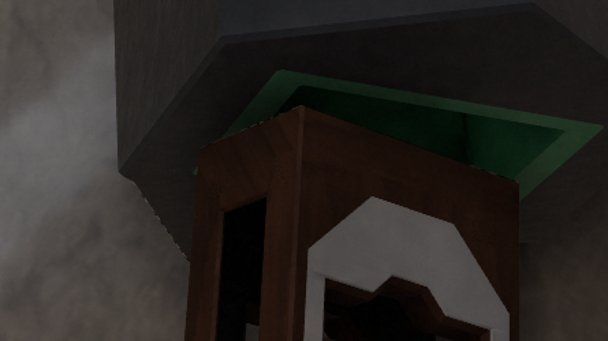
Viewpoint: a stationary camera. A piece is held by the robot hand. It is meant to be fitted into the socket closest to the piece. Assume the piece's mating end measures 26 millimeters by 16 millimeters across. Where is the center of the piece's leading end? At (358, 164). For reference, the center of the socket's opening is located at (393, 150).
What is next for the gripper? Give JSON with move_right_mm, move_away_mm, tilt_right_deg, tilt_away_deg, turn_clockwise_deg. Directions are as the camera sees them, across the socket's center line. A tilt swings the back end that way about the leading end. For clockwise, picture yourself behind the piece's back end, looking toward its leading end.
{"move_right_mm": 3.4, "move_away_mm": 5.5, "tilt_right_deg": 8, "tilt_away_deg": -7, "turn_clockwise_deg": -14}

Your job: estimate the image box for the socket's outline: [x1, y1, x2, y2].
[227, 84, 566, 210]

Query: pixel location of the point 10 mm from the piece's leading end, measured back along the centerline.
(354, 265)

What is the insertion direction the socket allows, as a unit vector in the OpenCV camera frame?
[0.02, -0.81, 0.58]

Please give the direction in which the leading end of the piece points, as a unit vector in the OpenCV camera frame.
[0.13, -0.88, 0.46]

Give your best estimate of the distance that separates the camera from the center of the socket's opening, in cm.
20.0 cm

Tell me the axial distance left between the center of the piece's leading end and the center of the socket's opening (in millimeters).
4.0

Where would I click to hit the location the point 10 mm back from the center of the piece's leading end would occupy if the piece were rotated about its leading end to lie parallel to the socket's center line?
(368, 260)

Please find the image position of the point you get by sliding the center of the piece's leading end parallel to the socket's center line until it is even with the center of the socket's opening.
(354, 126)

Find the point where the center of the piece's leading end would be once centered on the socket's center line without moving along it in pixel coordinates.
(397, 187)
